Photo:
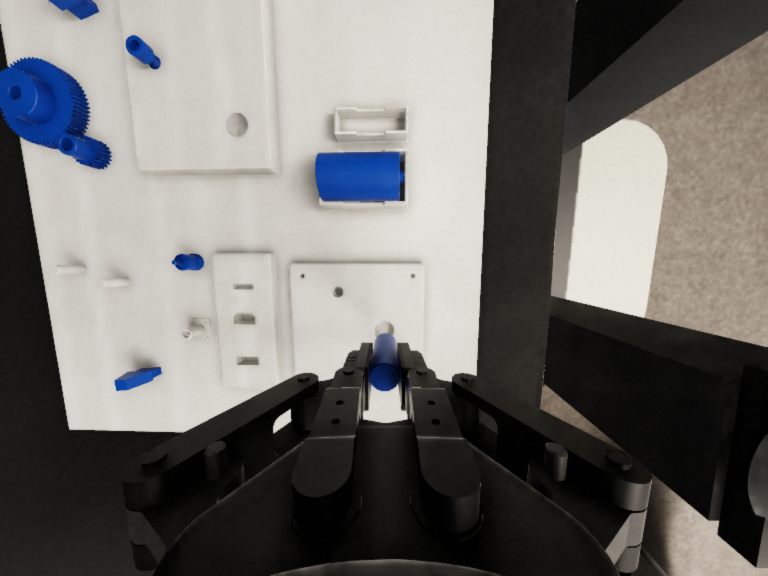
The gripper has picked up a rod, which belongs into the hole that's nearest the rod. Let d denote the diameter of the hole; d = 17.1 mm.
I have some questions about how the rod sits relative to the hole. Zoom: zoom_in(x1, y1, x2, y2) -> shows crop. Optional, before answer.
zoom_in(350, 290, 450, 390)
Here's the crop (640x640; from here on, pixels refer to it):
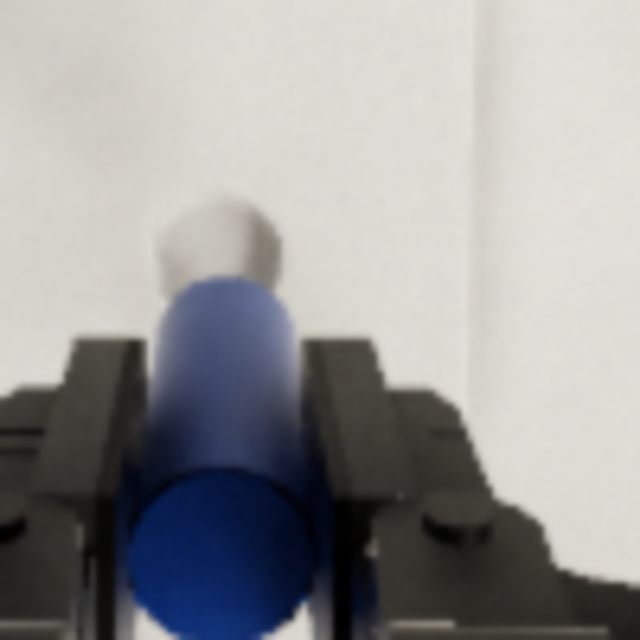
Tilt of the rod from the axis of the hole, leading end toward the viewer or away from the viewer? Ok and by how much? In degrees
Toward, 1 degree
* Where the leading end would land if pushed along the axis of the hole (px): [232, 272]
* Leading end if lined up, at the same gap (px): [206, 327]
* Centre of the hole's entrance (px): [215, 258]
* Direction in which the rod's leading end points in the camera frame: [0.01, -0.14, 0.99]
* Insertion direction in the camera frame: [0.04, -0.12, 0.99]
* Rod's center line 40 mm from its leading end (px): [222, 508]
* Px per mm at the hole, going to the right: 7.7
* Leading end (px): [226, 343]
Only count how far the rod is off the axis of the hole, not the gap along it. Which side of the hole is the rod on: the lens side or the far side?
the far side
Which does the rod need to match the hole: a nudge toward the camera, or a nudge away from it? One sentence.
It needs a nudge toward the camera.
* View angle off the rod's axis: 21 degrees
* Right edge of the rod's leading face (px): [296, 350]
